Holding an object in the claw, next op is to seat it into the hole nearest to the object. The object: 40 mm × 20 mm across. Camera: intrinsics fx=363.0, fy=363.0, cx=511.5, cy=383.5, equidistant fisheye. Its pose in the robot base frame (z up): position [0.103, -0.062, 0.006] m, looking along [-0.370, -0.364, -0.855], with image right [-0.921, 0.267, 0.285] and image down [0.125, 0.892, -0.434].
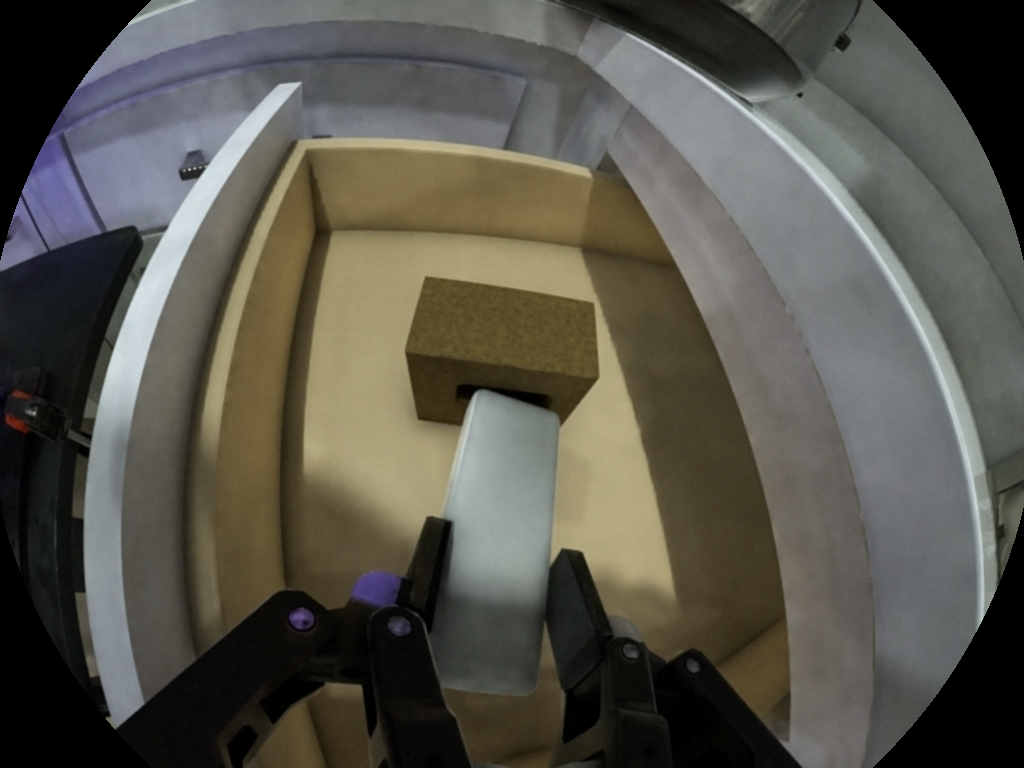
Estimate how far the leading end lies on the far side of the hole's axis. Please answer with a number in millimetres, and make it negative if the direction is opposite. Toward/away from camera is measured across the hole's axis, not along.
-0.3
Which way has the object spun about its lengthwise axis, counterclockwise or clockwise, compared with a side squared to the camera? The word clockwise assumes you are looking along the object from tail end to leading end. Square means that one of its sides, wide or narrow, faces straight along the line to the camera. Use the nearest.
Clockwise
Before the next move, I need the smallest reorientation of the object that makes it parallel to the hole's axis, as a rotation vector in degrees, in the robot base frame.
[-12, 4, 7]
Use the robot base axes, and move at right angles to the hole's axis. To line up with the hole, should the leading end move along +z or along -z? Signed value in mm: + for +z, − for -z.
-1.5
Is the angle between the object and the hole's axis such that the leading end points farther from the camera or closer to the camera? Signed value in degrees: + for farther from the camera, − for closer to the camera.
14
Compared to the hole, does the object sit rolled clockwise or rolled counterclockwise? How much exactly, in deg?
Clockwise, 9°
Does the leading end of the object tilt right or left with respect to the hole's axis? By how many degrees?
Right, 4°
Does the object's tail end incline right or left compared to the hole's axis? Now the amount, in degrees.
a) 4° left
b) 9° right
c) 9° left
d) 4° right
a
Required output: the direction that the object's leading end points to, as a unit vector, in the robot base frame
[-0.45, -0.87, -0.22]
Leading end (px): (514, 409)
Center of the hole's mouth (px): (503, 400)
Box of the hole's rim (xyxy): [454, 382, 556, 416]
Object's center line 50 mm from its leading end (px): (497, 513)
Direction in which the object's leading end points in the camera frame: [0.12, -0.73, 0.67]
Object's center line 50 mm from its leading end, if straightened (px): (505, 522)
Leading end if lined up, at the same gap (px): (502, 408)
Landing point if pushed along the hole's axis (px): (514, 401)
